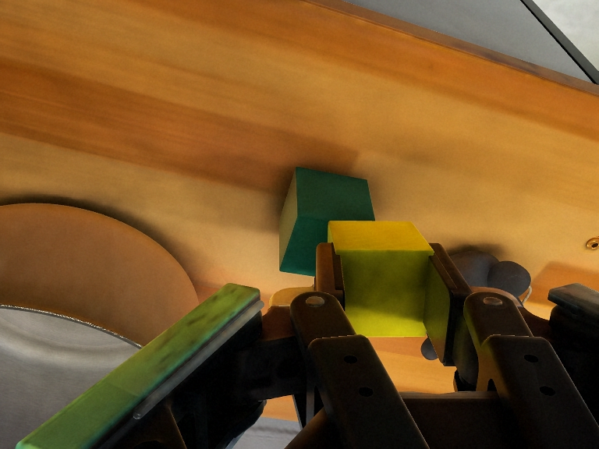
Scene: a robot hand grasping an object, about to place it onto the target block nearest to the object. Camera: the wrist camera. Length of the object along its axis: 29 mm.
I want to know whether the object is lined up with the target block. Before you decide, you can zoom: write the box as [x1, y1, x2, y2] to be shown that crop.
[230, 130, 520, 420]
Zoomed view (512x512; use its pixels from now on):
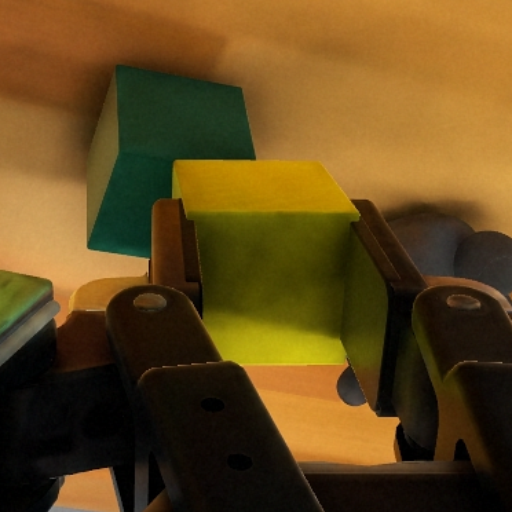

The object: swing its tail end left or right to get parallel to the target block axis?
left

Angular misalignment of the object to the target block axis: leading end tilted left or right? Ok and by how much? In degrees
4° left

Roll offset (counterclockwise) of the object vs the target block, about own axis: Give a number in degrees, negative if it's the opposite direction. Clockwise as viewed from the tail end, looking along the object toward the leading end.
13

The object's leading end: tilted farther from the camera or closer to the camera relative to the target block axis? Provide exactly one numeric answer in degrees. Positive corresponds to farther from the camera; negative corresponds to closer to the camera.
25

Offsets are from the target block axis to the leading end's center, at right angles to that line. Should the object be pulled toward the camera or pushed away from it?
pushed

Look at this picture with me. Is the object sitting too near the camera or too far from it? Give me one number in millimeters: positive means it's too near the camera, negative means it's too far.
+1 mm

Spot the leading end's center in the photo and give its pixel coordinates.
[242, 228]

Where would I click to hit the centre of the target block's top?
[170, 214]

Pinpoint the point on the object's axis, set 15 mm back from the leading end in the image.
[255, 258]

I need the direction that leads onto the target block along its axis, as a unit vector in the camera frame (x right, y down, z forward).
[-0.03, -0.68, 0.74]

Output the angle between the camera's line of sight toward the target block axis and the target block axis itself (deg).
46

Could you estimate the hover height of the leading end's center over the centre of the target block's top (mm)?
8

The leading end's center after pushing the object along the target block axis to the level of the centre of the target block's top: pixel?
[238, 201]

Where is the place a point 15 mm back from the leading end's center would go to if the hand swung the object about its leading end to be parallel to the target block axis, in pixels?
[252, 286]
